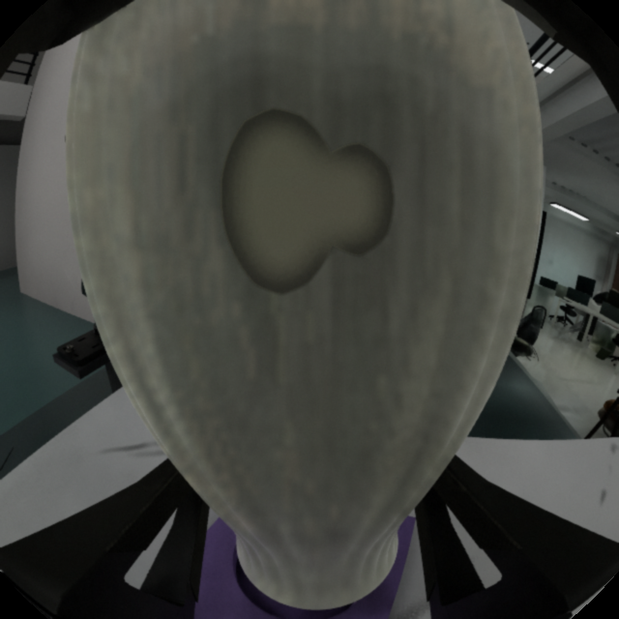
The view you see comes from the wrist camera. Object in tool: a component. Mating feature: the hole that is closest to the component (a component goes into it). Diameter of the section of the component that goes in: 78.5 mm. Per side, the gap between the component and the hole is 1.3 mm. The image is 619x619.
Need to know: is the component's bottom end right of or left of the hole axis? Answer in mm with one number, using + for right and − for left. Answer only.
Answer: +3.7

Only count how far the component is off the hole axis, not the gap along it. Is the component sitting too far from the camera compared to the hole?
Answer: Yes

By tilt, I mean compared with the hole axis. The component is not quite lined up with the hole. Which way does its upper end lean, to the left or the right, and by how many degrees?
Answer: To the left, 7.0°

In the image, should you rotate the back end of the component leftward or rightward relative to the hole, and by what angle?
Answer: Rightward, 7.0°

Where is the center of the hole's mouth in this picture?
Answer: (303, 560)

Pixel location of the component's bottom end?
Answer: (317, 538)

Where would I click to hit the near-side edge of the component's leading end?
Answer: (296, 608)

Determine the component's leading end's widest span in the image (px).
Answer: 160

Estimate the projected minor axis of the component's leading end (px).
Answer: 129

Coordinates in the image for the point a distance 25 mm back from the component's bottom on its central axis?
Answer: (316, 516)

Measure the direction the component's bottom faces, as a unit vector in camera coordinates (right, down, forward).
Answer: [0.03, 0.95, 0.32]

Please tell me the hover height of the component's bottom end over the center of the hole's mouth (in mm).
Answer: 34.8

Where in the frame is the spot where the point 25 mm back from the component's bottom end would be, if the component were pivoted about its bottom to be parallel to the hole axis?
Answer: (323, 516)

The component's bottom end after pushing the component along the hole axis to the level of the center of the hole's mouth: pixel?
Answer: (310, 559)

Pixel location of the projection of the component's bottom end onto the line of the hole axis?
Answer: (309, 538)
